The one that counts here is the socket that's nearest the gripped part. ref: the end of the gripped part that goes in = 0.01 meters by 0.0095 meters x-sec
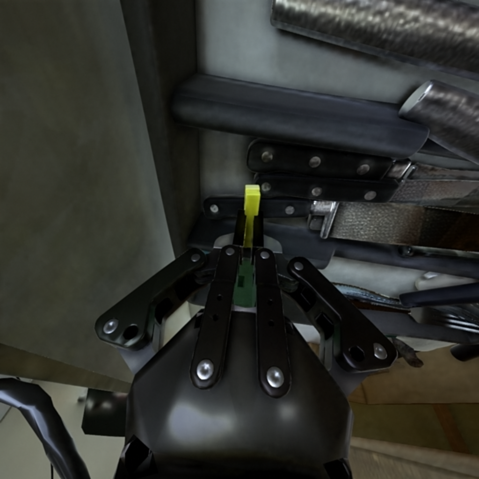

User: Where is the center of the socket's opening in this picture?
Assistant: (238, 281)

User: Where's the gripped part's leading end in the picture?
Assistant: (248, 243)

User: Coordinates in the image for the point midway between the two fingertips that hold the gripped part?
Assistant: (249, 219)

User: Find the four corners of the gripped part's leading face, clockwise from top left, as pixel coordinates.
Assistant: (242, 239), (253, 239), (254, 247), (243, 248)

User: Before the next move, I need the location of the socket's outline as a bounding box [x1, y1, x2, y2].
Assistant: [232, 274, 244, 287]

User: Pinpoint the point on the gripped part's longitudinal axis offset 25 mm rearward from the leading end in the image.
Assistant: (250, 223)

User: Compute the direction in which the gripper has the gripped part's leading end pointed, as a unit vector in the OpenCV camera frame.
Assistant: [-0.02, 0.65, 0.76]

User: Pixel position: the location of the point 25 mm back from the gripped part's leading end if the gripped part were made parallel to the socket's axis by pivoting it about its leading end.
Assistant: (253, 223)

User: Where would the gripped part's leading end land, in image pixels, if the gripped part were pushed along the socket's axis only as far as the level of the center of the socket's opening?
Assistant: (238, 281)

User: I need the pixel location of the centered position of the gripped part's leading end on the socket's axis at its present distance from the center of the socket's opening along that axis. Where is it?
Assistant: (248, 243)

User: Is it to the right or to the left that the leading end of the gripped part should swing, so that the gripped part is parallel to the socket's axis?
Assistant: Left

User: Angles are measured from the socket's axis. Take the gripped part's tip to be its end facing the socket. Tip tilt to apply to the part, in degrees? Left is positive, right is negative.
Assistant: +6°

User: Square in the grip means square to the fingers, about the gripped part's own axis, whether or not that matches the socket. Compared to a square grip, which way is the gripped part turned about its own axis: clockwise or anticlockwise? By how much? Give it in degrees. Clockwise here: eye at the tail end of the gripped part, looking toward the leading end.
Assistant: Can't tell exactly from this view: probably between 14 degrees clockwise and 18 degrees anticlockwise. I'd look again from closer, or from another side.

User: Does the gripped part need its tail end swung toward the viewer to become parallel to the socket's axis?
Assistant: No

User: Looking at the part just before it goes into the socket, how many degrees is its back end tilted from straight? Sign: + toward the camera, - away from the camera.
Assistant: +4°

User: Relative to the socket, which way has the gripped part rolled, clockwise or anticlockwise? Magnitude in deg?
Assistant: Hard to tell from this view: probably between 9 degrees clockwise and 23 degrees anticlockwise. A closer look or another angle would help.
